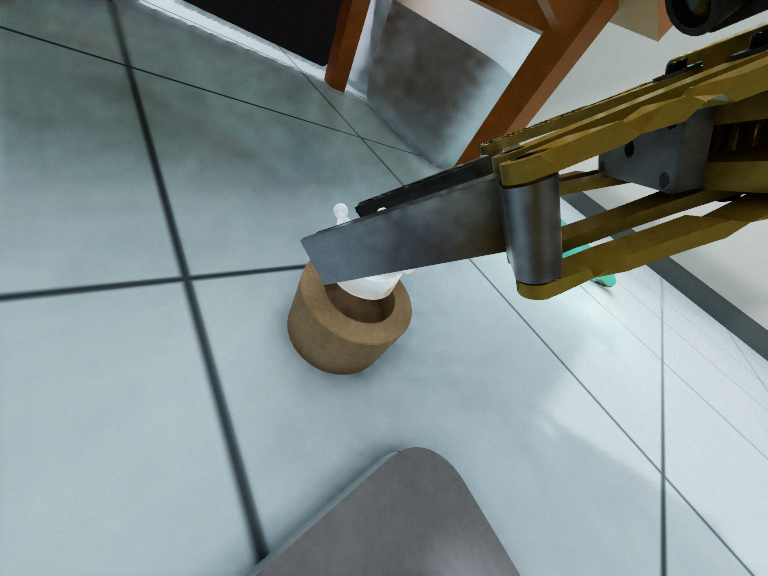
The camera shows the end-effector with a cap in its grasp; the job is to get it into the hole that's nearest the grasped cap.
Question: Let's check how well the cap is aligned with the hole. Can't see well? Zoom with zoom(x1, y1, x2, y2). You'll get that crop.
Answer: zoom(280, 240, 430, 390)
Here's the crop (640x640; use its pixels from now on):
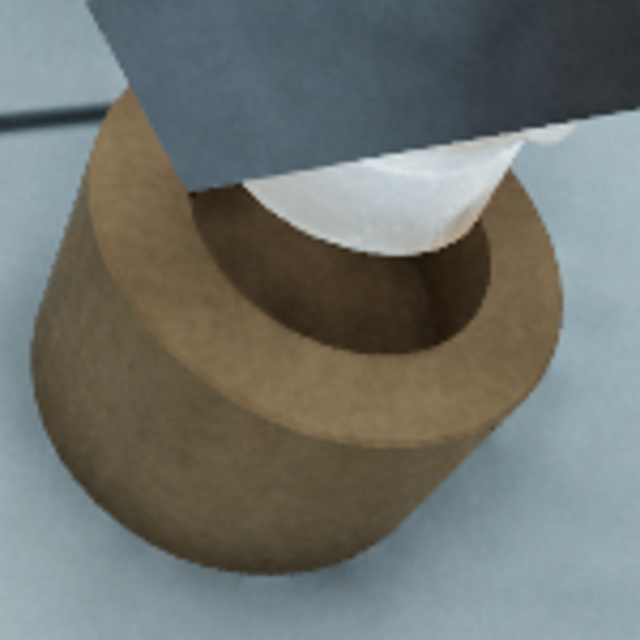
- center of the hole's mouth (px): [348, 216]
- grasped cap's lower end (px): [353, 149]
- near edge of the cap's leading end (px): [300, 230]
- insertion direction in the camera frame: [-0.44, 0.62, 0.65]
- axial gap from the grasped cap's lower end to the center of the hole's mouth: 9 mm
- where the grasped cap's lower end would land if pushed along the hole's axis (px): [327, 192]
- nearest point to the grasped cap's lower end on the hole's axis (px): [375, 173]
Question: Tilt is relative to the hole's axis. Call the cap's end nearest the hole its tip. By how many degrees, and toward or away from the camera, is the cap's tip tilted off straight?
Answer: 4 degrees, toward the camera.
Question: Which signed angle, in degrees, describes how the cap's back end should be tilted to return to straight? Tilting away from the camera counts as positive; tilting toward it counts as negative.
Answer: -4°
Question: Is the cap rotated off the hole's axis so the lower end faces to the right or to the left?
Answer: right
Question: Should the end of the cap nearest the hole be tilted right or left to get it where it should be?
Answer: left
